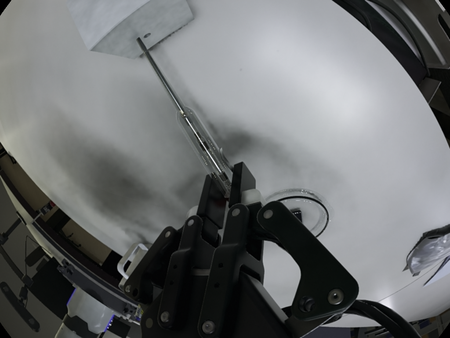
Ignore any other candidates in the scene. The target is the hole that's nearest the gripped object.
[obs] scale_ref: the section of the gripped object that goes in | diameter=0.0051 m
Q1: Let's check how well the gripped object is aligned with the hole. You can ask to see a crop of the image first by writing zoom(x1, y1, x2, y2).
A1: zoom(100, 0, 200, 100)
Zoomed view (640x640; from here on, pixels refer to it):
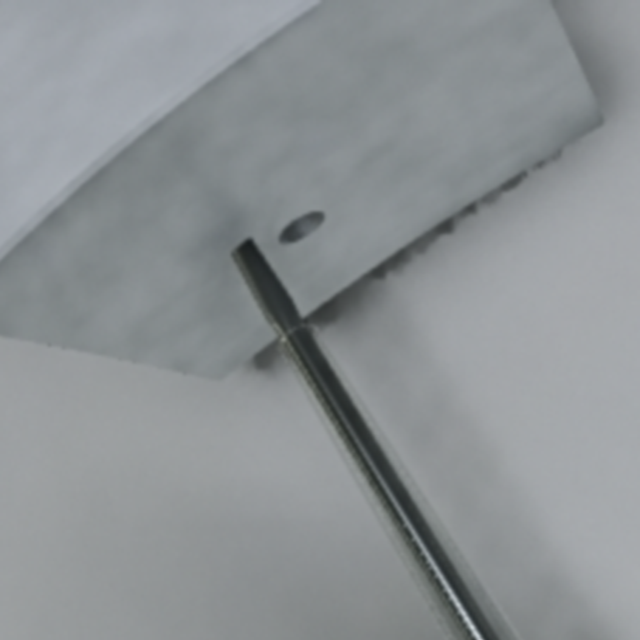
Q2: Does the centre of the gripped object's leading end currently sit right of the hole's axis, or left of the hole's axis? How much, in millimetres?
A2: 6.6 mm left
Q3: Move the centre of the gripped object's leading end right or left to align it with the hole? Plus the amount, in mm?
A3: 6.6 mm right
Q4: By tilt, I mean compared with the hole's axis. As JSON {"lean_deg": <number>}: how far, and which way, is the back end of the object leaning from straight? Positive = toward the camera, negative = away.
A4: {"lean_deg": 2}
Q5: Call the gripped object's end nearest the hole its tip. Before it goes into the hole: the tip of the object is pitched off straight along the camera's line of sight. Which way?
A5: Away from the lens
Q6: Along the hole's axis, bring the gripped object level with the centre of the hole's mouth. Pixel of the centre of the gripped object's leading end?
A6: (237, 241)
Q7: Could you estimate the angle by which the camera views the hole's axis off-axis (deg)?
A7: 65
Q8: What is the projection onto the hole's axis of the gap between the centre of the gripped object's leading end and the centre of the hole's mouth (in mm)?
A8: 0.7
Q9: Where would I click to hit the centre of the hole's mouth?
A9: (301, 227)
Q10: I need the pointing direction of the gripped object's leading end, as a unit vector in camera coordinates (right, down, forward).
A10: [-0.49, -0.80, -0.35]
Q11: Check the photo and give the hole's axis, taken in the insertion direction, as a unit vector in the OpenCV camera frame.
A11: [-0.49, -0.79, -0.37]
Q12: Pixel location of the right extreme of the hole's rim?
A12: (324, 214)
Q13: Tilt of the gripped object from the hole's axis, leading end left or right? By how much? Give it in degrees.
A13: 0°
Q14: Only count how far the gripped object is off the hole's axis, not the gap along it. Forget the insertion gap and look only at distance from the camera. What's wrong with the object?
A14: Too close to the camera.
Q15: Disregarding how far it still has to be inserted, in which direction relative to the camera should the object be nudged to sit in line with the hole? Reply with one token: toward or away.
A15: away
